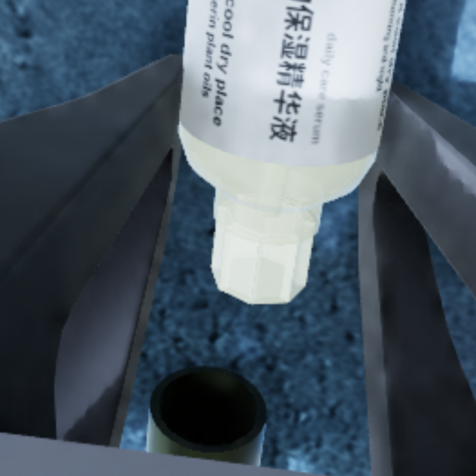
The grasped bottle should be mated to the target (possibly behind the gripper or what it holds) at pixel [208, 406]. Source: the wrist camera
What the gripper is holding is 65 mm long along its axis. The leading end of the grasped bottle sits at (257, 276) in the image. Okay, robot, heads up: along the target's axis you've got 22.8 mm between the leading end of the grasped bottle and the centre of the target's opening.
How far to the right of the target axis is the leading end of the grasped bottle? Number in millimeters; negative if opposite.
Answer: 5.1
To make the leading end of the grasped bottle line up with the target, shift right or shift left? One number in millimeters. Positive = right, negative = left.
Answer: -5.1
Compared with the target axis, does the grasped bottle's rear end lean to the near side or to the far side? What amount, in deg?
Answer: 0.2° to the near side
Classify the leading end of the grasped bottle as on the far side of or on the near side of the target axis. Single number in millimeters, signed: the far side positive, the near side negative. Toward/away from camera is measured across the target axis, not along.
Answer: 1.7
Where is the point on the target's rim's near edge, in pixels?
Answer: (202, 444)
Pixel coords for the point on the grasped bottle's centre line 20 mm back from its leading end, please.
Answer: (274, 151)
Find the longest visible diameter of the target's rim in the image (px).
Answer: 100
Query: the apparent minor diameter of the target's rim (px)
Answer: 73
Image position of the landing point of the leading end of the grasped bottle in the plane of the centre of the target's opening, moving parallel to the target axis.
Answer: (241, 403)
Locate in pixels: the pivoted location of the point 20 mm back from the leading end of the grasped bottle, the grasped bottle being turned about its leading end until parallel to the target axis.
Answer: (273, 151)
